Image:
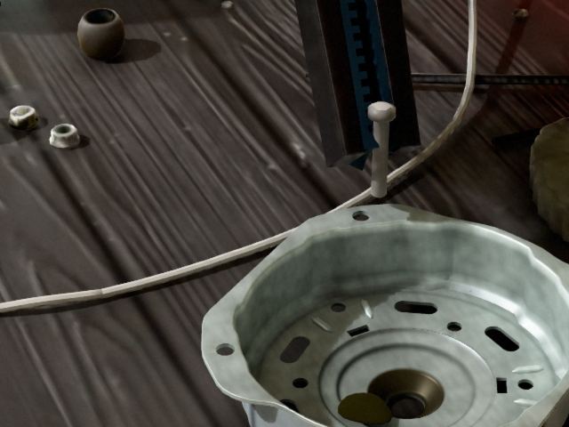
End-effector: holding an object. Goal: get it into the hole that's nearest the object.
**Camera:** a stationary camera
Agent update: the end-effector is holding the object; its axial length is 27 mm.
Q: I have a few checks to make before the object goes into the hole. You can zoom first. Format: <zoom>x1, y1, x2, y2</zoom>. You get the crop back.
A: <zoom>310, 110, 490, 290</zoom>
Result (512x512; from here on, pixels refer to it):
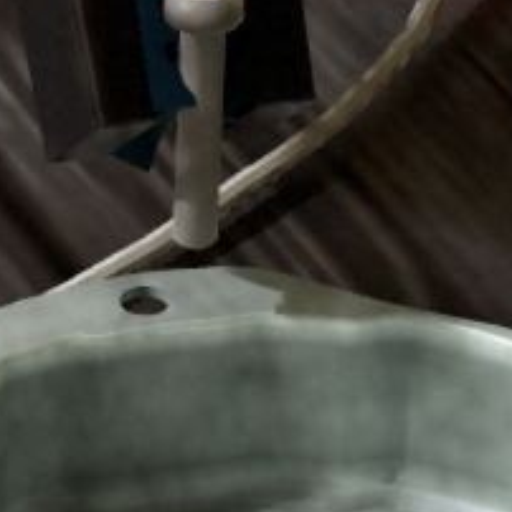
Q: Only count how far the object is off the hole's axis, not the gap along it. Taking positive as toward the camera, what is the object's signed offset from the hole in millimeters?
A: +1.7 mm
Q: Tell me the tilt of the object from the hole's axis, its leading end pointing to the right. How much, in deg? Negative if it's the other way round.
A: -1
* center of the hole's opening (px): [145, 300]
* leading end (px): [195, 240]
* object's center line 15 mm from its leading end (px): [200, 104]
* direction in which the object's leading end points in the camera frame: [0.00, 0.81, 0.58]
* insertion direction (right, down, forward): [0.01, 0.81, 0.58]
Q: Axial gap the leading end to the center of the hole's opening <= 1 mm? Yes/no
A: no
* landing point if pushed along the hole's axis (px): [193, 312]
